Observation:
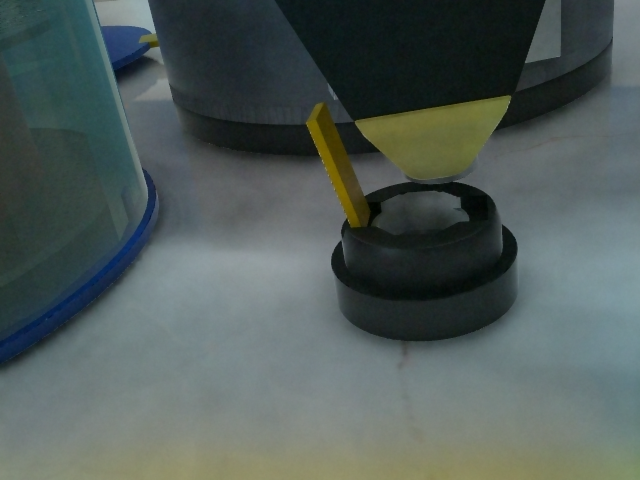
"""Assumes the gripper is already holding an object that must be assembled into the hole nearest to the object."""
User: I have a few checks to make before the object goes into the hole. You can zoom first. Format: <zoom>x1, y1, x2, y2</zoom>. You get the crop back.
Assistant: <zoom>280, 60, 580, 360</zoom>
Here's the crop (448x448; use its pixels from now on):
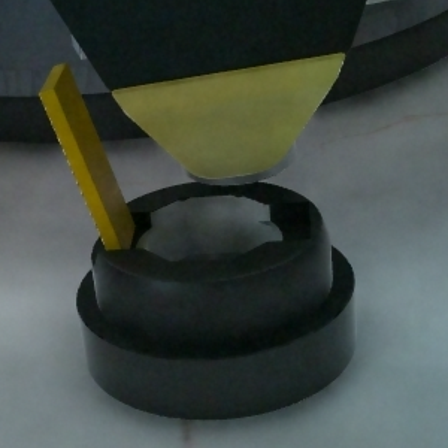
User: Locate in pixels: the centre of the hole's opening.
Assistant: (216, 224)
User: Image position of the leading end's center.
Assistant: (238, 161)
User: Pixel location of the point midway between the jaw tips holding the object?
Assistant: (230, 150)
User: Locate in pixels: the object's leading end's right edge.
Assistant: (296, 153)
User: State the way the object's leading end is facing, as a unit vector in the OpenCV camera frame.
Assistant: [0.18, 0.86, 0.47]
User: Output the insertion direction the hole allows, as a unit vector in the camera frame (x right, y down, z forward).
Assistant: [0.15, 0.87, 0.47]
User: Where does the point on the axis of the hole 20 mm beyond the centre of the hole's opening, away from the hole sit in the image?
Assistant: (207, 122)
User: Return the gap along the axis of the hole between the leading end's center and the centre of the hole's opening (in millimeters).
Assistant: 5.4 mm
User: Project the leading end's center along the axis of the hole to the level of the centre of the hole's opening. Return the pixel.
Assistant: (240, 186)
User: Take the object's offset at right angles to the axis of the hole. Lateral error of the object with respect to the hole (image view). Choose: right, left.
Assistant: Right
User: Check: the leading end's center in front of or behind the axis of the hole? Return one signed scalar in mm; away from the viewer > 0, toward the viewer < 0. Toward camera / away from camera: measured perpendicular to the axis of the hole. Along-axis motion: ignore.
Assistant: +15.8
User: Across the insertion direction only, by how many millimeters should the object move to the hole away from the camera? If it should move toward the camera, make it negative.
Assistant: -15.8 mm
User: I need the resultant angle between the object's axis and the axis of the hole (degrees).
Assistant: 1.8°
